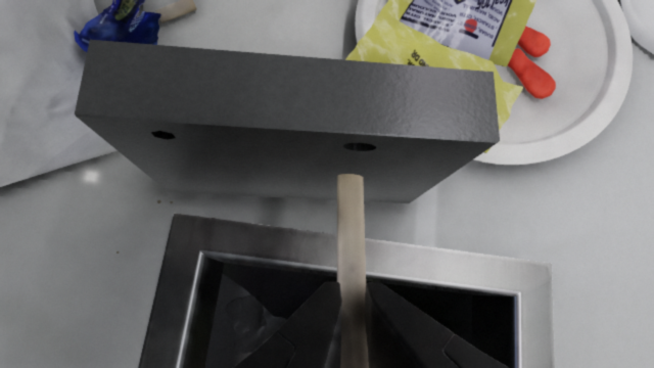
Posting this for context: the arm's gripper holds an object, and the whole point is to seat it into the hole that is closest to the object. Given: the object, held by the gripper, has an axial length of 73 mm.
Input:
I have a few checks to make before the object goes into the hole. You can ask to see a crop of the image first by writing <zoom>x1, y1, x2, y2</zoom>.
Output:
<zoom>270, 120, 470, 320</zoom>
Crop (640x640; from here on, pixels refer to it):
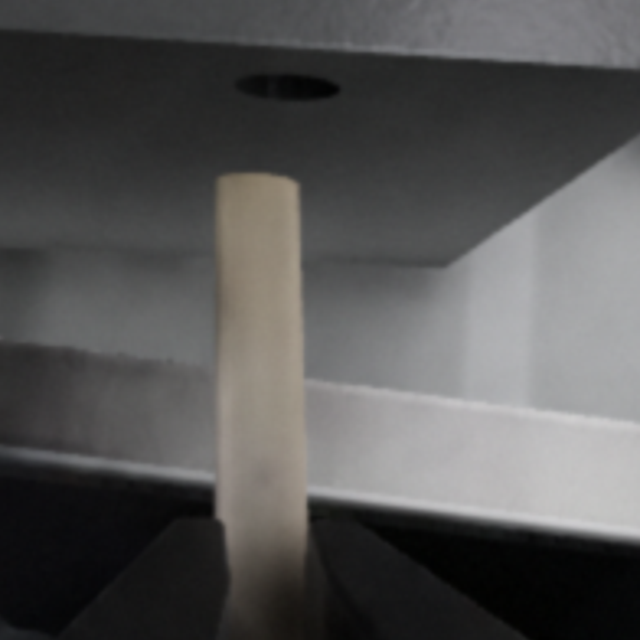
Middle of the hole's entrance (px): (287, 87)
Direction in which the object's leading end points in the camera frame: [0.01, -0.93, 0.38]
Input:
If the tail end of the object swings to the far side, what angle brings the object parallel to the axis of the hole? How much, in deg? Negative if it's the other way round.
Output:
7
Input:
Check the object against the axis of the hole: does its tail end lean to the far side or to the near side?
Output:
Near side
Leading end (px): (256, 183)
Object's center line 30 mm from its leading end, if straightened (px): (253, 497)
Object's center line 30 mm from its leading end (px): (261, 493)
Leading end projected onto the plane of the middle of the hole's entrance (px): (257, 97)
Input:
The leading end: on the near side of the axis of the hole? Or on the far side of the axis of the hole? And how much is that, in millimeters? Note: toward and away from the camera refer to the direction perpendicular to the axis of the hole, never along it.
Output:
Far side, 3 mm
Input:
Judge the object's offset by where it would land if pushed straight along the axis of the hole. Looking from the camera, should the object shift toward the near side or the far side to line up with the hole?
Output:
Near side
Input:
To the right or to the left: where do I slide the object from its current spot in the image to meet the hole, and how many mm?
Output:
To the right, 3 mm
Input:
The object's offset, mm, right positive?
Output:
-3 mm
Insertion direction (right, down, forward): [0.03, -0.97, 0.26]
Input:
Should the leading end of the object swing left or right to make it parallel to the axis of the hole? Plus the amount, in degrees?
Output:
Right, 1 deg
